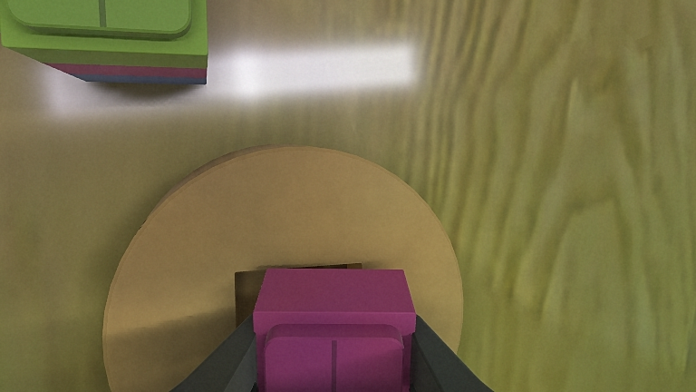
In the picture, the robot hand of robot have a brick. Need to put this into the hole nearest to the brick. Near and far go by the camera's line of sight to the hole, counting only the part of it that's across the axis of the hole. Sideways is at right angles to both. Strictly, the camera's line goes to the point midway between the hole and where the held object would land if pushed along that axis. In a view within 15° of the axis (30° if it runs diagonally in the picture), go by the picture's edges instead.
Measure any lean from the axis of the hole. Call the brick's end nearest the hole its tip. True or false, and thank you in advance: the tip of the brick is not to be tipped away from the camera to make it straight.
False

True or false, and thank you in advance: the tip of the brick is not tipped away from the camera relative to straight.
True

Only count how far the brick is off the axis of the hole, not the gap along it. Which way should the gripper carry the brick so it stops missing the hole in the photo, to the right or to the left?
It should carry it to the left.

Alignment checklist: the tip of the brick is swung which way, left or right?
right

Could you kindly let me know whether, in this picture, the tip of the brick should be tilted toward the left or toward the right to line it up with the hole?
The tip should be tilted toward the left.

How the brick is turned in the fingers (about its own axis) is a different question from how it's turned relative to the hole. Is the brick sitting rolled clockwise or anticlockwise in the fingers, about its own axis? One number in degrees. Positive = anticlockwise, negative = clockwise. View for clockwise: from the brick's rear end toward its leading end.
0

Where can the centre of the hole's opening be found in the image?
(301, 329)

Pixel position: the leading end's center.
(334, 329)

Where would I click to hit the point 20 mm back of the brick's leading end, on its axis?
(334, 384)

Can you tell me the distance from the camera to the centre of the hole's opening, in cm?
13.3 cm

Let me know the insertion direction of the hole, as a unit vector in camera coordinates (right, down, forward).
[-0.27, -0.12, 0.95]

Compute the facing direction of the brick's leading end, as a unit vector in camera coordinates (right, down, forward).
[-0.02, -0.30, 0.95]

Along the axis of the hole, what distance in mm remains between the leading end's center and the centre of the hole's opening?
10 mm

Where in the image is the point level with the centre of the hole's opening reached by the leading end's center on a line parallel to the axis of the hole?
(325, 315)

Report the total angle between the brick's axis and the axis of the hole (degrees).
18 degrees
